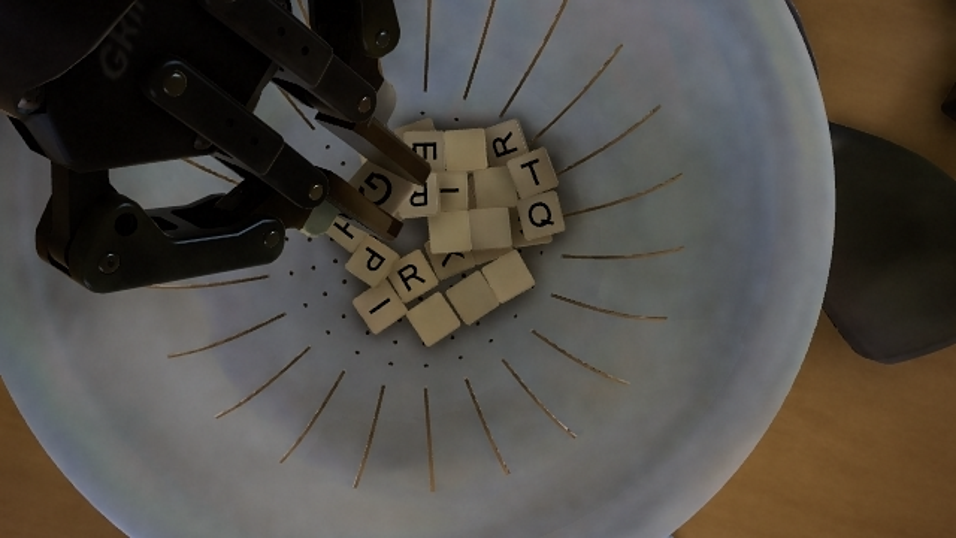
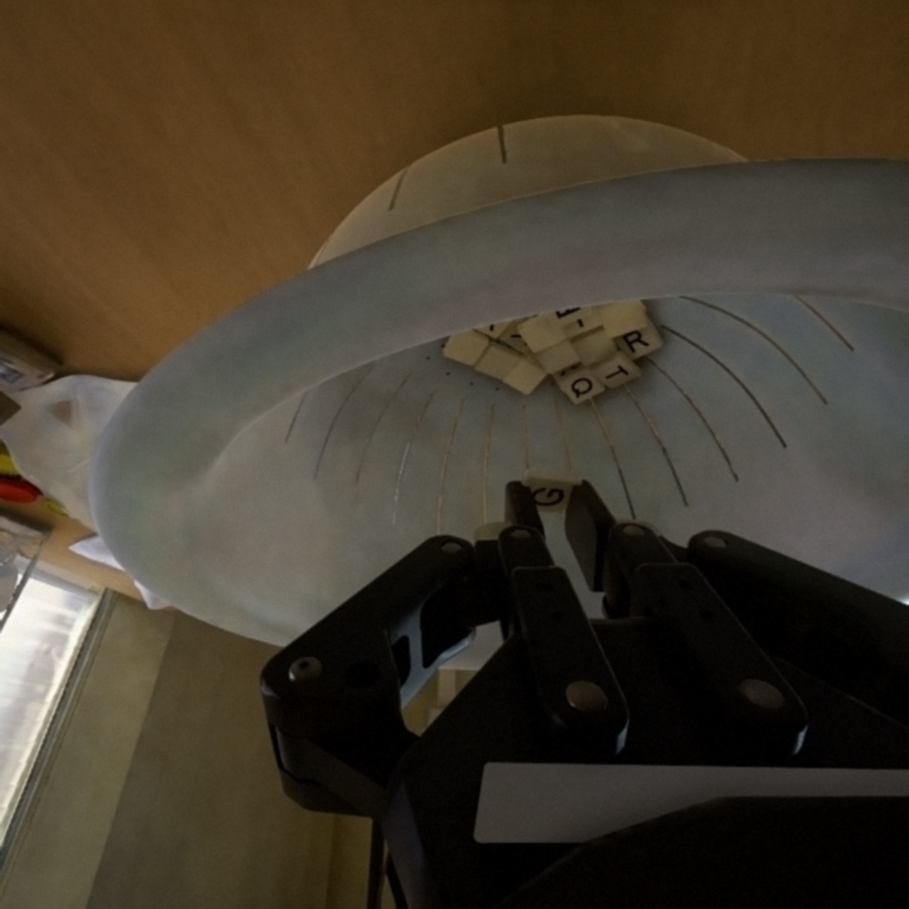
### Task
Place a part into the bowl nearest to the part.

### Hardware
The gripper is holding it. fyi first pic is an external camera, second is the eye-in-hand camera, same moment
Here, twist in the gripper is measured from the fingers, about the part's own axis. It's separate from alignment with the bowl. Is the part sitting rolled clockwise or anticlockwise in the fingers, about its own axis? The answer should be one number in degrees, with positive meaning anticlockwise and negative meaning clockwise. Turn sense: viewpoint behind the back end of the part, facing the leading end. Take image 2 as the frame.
-12
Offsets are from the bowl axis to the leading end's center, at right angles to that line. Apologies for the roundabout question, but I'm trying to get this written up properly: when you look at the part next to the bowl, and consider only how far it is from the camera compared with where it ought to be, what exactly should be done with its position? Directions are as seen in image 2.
Move it farther from the camera
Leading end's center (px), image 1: (377, 193)
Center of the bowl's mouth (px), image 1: (413, 210)
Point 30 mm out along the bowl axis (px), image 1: (412, 196)
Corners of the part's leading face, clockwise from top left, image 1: (375, 155), (417, 189), (380, 232), (338, 197)
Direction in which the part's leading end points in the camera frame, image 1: [0.04, 0.15, 0.99]
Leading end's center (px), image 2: (545, 486)
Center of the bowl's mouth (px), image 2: (544, 435)
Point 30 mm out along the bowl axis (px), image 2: (553, 501)
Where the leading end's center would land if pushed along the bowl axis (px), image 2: (536, 419)
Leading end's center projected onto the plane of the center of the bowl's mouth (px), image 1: (382, 207)
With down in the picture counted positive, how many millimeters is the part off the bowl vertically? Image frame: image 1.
-1.0 mm
